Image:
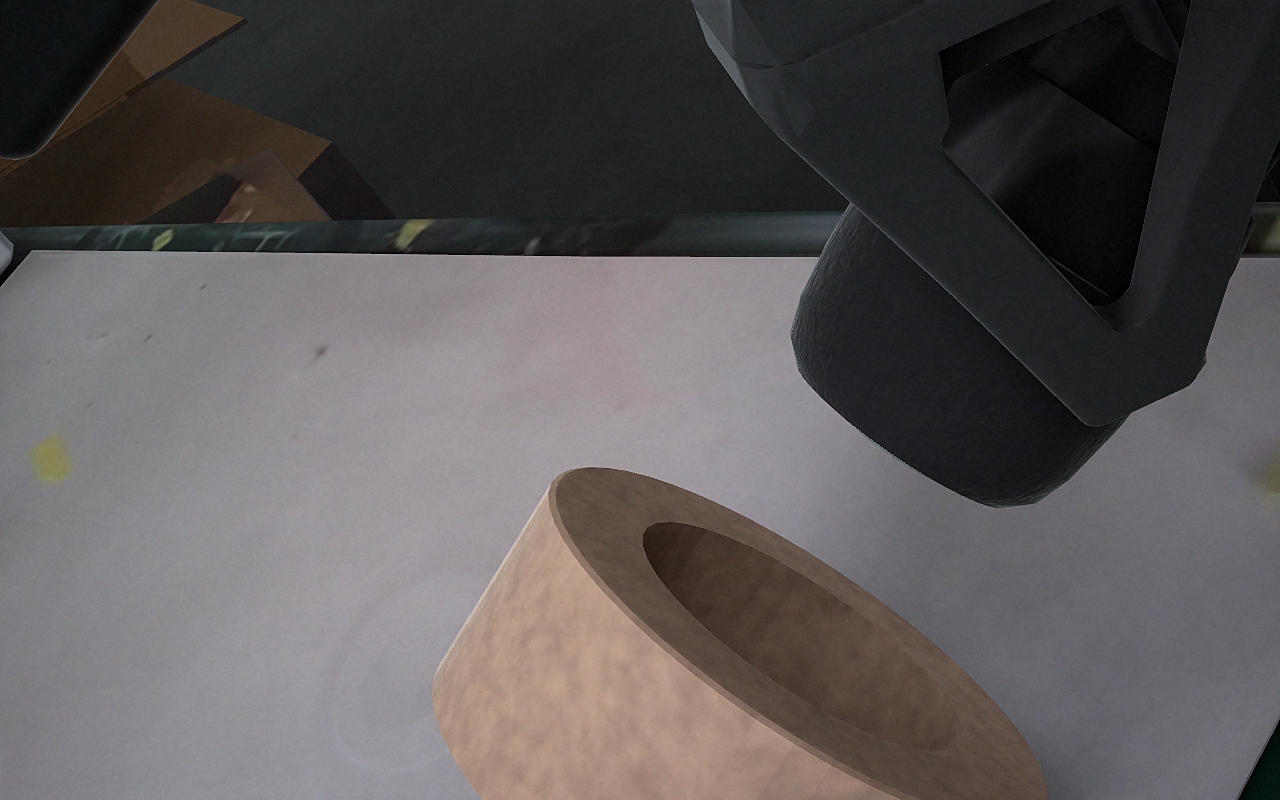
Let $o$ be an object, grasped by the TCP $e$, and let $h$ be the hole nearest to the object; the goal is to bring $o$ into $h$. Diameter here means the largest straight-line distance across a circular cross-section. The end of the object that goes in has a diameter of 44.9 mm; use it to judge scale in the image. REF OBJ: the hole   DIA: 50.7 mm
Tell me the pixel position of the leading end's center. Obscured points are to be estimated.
[892, 444]
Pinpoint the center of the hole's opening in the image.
[802, 631]
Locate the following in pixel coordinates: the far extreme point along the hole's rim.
[828, 591]
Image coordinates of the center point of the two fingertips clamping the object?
[1048, 294]
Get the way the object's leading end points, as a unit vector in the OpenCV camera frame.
[-0.54, 0.81, 0.23]
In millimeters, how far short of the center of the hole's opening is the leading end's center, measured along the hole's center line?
28.6 mm
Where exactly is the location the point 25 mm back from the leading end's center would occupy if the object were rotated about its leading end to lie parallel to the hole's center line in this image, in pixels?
[997, 285]
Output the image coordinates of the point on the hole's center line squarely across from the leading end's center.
[917, 458]
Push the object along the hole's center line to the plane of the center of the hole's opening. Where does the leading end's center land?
[777, 618]
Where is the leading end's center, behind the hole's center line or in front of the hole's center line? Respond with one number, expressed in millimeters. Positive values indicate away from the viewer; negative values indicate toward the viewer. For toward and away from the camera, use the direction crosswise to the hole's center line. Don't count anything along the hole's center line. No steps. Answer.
-1.7
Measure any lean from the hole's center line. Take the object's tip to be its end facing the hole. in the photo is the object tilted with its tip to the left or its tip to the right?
left
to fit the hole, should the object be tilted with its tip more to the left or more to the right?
right
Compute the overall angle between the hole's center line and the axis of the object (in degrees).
1.7
